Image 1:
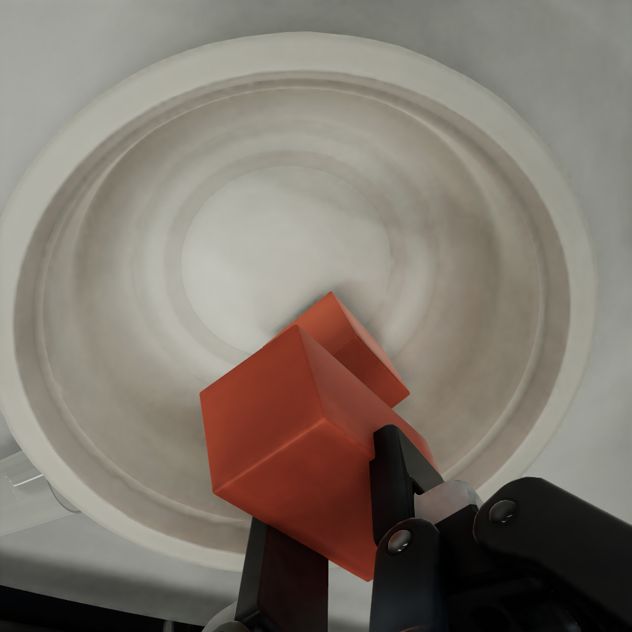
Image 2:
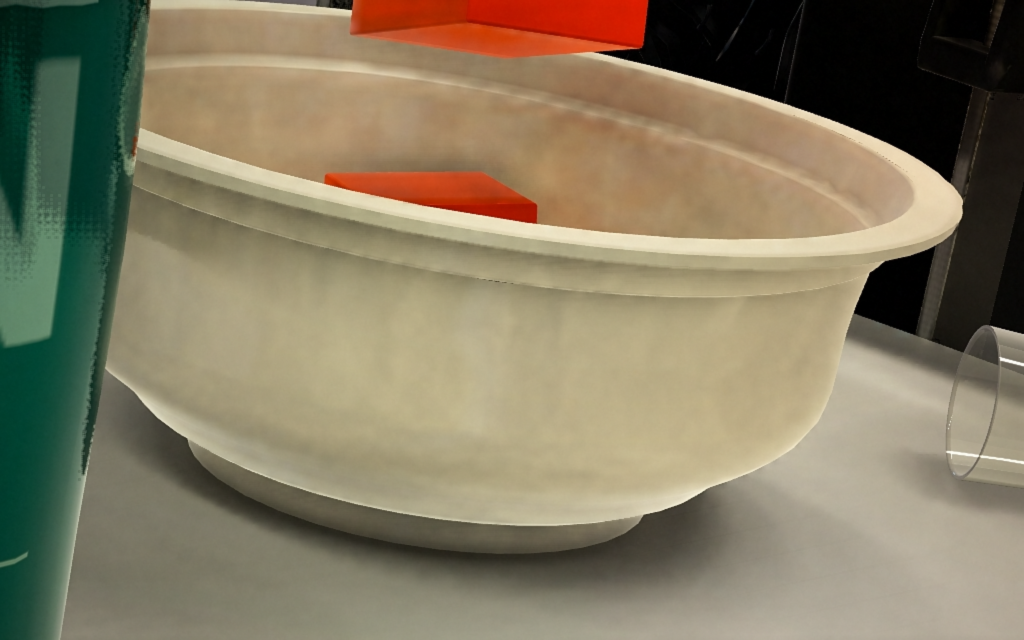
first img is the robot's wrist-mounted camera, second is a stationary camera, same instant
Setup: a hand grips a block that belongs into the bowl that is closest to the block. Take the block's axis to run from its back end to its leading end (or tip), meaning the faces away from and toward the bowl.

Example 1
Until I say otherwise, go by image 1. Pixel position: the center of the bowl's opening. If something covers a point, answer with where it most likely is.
(301, 356)
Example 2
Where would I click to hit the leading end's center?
(320, 416)
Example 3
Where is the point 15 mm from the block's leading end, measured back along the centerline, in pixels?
(334, 463)
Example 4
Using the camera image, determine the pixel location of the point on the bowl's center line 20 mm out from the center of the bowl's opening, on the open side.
(308, 400)
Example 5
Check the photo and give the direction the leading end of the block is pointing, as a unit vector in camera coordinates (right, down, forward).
[-0.21, -0.63, 0.74]
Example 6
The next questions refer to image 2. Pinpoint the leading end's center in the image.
(488, 42)
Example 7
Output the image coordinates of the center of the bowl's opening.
(476, 111)
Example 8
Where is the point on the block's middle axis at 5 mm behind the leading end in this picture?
(492, 11)
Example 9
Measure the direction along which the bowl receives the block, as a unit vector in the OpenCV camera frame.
[-0.16, 0.95, 0.27]
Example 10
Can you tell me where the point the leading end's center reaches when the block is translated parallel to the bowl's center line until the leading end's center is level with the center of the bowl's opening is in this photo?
(479, 95)
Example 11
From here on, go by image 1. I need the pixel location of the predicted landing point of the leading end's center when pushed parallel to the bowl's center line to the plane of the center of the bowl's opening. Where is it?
(317, 397)
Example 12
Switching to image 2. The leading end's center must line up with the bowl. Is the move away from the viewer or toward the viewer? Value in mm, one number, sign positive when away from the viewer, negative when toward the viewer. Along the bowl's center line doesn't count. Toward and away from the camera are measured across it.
-13
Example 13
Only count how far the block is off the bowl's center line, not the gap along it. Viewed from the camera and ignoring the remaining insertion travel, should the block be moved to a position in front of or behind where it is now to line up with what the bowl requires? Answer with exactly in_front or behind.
in_front
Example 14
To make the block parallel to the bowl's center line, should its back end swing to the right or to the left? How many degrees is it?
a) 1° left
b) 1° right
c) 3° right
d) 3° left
c
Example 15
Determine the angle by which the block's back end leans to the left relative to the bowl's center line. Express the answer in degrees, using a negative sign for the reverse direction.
3
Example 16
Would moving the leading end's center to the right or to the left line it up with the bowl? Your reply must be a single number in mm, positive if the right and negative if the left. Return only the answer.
0
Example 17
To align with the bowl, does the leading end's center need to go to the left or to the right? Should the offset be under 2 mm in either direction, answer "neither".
neither
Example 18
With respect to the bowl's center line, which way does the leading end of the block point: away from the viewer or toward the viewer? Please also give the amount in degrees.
14° toward
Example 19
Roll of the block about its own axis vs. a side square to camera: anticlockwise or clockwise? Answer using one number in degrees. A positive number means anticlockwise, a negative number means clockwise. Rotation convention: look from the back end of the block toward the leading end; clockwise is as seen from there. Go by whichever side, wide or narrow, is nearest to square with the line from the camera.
20
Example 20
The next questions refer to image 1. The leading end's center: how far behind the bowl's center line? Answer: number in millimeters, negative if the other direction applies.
13
